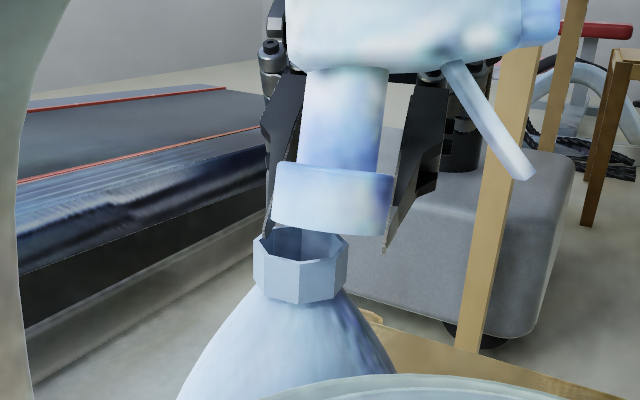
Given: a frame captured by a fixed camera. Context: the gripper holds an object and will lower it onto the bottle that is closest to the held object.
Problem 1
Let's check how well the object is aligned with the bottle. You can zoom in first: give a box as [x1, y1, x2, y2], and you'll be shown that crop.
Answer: [50, 0, 440, 390]
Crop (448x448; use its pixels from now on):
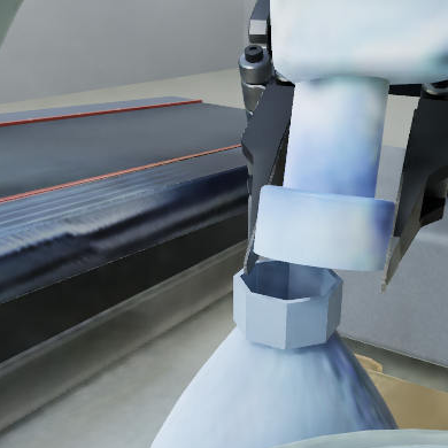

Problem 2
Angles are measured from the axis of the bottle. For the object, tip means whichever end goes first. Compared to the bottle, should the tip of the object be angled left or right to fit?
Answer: Right.

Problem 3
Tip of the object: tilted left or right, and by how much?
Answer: Left by 5°

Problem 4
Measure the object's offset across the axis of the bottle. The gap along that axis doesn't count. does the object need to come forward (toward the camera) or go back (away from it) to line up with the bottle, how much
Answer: back, 2.5 mm

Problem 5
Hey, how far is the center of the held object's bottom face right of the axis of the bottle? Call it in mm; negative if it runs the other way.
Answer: 7.6

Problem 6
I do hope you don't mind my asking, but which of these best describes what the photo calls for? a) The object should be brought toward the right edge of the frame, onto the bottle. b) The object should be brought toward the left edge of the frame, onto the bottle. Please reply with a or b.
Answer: b

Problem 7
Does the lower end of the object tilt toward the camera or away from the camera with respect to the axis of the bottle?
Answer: Toward

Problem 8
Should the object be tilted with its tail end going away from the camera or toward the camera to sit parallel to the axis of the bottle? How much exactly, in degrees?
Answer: Toward, 17°
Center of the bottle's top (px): [288, 278]
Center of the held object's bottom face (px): [320, 258]
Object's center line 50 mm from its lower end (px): [346, 48]
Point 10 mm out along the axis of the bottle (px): [289, 240]
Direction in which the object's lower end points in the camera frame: [-0.12, 0.99, 0.07]
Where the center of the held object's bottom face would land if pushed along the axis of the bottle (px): [319, 283]
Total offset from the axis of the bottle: 8.0 mm
